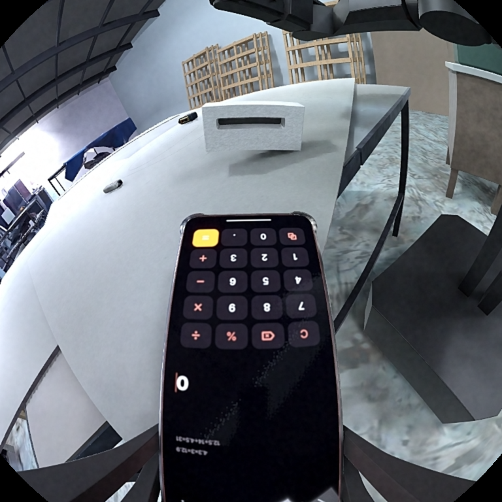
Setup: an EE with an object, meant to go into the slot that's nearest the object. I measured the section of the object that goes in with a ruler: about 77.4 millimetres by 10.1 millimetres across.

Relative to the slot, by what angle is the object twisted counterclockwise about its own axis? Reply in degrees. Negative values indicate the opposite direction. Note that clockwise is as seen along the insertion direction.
1
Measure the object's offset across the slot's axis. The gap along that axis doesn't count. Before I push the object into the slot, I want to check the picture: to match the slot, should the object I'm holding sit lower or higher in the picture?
higher
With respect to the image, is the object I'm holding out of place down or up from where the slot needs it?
down
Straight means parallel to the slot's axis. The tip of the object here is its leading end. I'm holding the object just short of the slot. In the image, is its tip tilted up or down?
Up
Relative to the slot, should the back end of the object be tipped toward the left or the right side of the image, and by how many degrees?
Toward the right side, 2 degrees
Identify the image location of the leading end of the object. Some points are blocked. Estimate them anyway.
(248, 215)
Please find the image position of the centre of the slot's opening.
(250, 122)
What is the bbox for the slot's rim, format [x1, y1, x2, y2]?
[215, 117, 285, 129]
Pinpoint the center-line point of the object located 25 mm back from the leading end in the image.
(248, 251)
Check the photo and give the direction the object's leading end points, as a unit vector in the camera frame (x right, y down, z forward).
[-0.01, -0.83, 0.55]
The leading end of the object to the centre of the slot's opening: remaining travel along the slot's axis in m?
Can't tell exactly from nearly end-on: about 0.1600 to 0.1880 m. A side view would settle it.
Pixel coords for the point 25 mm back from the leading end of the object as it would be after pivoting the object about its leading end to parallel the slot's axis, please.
(250, 245)
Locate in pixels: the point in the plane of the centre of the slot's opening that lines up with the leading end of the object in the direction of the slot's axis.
(242, 137)
